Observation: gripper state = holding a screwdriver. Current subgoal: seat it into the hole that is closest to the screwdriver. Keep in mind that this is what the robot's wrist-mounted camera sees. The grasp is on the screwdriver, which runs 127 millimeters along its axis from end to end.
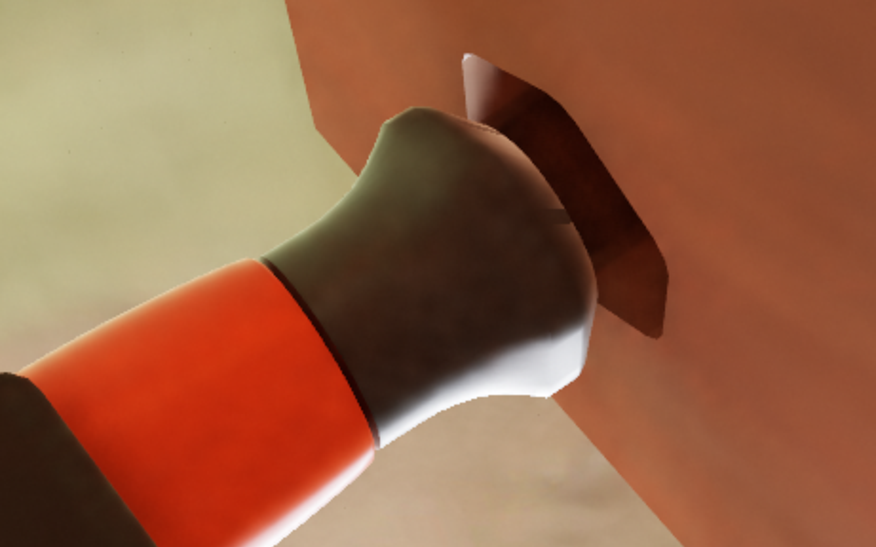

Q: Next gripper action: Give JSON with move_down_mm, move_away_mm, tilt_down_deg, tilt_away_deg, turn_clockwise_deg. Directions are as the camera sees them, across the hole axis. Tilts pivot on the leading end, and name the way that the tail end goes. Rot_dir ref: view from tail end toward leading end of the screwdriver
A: {"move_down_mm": 0.0, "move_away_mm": -0.3, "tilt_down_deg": 3, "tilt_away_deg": 0, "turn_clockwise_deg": 0}
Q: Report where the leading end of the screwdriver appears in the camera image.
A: (536, 215)
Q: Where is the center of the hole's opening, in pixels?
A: (561, 197)
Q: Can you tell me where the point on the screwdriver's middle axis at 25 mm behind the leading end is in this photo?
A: (145, 461)
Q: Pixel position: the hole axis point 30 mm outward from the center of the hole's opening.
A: (106, 520)
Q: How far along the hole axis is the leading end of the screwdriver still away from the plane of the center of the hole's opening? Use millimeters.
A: 2 mm
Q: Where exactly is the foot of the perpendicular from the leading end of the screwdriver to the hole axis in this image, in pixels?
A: (537, 214)
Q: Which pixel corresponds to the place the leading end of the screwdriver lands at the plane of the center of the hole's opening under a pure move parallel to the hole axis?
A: (560, 198)
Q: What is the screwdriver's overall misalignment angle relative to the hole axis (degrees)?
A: 3°
